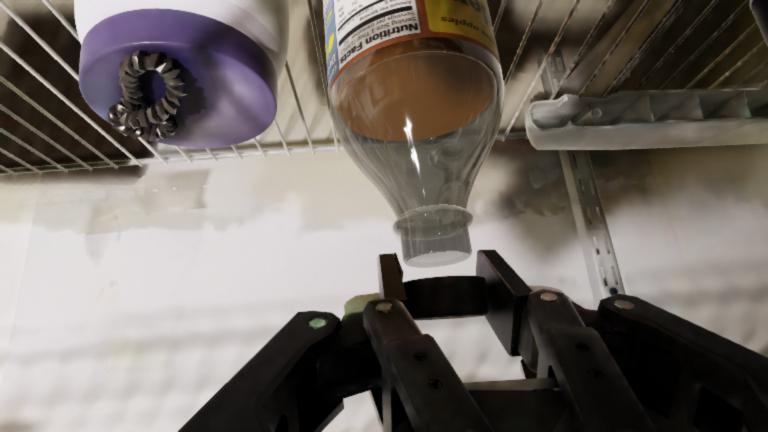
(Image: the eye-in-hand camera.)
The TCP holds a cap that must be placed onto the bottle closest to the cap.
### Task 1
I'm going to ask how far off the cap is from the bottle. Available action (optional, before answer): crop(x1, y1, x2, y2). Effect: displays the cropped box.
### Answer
crop(380, 220, 520, 360)
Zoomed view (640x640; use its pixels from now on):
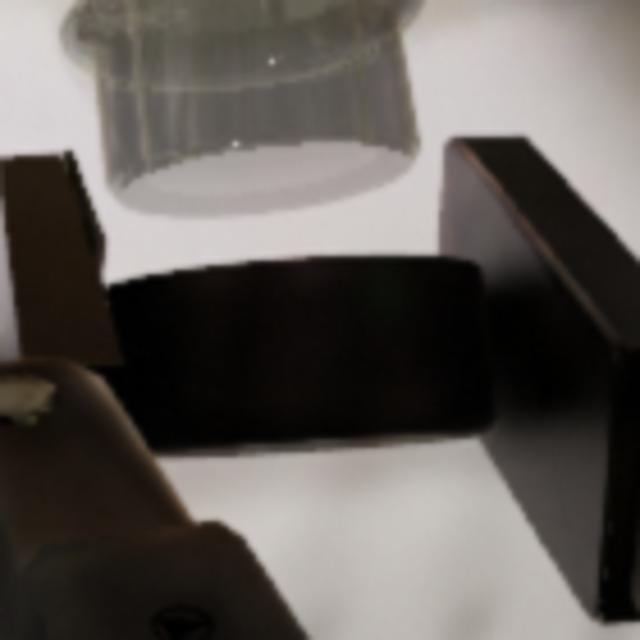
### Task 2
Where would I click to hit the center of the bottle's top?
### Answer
(262, 185)
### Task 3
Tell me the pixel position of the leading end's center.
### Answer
(285, 280)
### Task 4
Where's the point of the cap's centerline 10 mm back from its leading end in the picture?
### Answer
(297, 410)
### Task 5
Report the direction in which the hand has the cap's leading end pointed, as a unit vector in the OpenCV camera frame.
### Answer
[-0.06, -0.96, 0.26]
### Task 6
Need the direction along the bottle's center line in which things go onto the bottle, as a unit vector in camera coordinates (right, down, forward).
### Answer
[-0.08, -0.94, 0.33]
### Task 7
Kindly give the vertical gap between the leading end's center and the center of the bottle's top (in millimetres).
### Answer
7.0 mm
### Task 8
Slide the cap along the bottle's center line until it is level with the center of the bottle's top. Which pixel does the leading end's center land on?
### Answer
(274, 193)
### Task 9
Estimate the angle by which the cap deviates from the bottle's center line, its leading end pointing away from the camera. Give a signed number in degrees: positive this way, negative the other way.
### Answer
-4
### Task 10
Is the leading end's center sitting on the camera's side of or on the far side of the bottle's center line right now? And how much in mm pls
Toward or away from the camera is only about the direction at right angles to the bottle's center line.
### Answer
Far side, 3.4 mm
